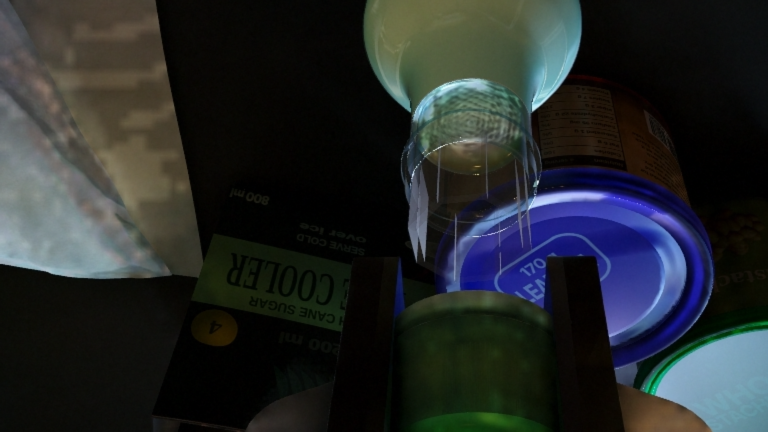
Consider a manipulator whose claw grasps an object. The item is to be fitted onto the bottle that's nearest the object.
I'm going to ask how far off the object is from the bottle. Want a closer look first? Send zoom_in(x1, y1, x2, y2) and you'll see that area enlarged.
zoom_in(310, 2, 740, 432)
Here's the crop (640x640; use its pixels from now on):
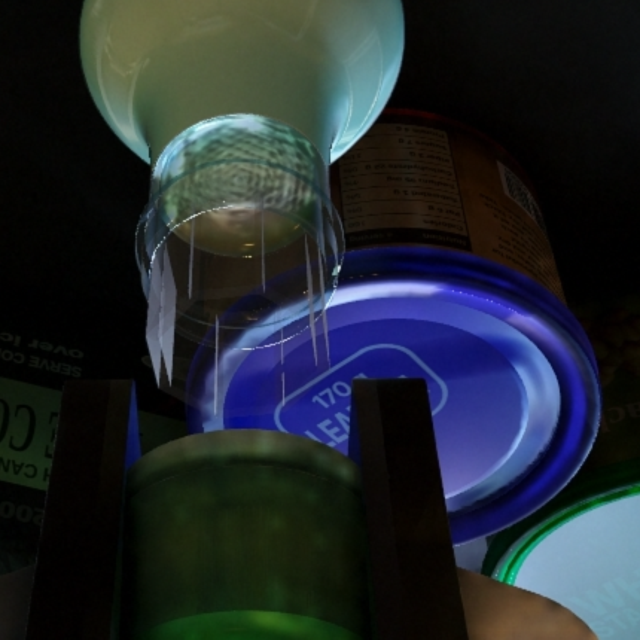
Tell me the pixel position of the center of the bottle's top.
(238, 354)
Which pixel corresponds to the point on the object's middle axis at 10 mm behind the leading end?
(244, 589)
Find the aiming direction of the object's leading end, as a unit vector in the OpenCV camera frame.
[0.04, -0.77, 0.63]
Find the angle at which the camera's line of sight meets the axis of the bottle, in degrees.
43°
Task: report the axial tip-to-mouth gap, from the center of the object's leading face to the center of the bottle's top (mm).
19.5 mm
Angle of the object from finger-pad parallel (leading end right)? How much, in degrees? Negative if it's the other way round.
-1
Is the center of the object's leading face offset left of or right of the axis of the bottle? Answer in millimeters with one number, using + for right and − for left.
0.5
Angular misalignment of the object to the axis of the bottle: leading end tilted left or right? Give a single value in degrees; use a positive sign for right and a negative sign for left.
-1
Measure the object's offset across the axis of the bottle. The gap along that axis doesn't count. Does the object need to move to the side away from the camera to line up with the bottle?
No
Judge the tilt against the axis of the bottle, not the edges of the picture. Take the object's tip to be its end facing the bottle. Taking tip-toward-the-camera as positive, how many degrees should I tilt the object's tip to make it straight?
-10 degrees
